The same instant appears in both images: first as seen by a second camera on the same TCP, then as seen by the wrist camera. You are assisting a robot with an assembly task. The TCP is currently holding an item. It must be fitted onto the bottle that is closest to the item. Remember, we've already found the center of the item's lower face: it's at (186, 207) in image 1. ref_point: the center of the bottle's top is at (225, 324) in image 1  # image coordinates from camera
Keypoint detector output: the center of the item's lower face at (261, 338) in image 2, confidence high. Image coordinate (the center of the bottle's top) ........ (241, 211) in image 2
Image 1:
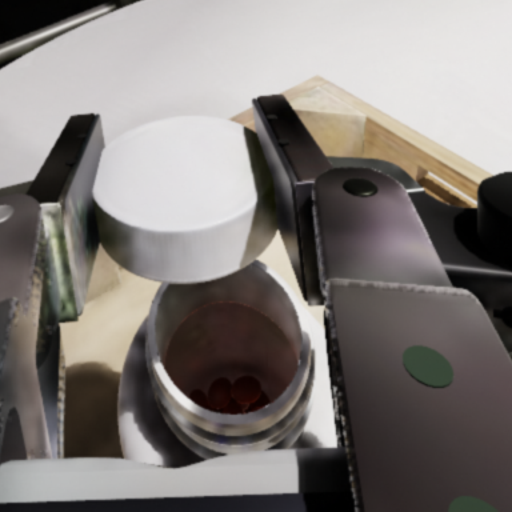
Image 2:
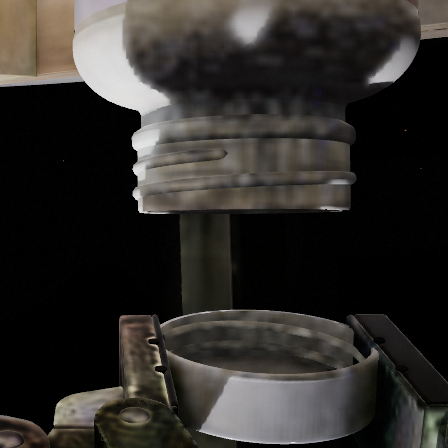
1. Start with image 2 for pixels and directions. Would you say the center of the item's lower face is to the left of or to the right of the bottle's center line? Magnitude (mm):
Right, 3.1 mm

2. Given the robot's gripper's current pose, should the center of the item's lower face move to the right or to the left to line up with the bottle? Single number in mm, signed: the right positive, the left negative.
-3.1

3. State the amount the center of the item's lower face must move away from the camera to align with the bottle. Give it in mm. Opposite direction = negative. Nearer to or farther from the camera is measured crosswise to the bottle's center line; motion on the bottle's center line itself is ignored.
-12.3

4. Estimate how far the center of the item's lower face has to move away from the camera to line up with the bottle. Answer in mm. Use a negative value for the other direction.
-12.3

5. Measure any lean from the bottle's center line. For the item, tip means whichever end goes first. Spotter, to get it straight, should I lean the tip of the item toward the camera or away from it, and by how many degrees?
Away from the camera, 9.9°

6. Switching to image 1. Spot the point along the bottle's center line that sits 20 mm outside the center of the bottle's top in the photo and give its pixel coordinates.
(218, 262)

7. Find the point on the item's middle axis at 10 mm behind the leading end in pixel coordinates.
(181, 167)

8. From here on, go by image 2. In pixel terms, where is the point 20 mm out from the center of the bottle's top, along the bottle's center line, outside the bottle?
(243, 331)

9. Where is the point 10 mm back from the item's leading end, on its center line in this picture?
(260, 392)

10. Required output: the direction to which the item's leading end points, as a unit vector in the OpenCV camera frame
[-0.01, -0.99, -0.15]

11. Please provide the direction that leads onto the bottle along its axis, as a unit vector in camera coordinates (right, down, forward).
[-0.01, -1.00, 0.03]

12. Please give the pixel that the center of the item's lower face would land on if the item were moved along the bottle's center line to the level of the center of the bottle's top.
(260, 212)

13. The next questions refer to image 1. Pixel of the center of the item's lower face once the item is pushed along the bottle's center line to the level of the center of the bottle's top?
(196, 274)

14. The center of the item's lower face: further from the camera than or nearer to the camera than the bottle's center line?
Further

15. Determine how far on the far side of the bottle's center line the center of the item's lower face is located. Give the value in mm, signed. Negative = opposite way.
11.6
